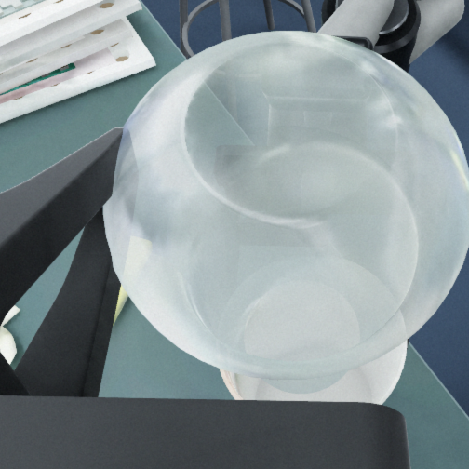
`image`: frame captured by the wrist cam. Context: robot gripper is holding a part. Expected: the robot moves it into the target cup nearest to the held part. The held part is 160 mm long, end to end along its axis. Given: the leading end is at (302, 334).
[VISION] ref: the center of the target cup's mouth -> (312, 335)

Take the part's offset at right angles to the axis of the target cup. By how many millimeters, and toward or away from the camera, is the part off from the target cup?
2 mm toward the camera.

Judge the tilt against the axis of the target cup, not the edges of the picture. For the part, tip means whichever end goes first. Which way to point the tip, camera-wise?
Toward the camera.

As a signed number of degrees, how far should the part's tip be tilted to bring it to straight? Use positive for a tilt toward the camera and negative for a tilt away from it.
+7°

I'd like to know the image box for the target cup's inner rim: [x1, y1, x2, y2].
[220, 257, 401, 428]

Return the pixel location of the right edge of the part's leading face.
(360, 332)

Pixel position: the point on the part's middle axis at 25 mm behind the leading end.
(301, 320)

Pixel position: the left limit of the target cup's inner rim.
(219, 339)

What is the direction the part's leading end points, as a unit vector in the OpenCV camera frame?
[-0.05, 0.38, 0.92]

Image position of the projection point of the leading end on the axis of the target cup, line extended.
(312, 331)

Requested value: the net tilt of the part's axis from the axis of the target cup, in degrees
7
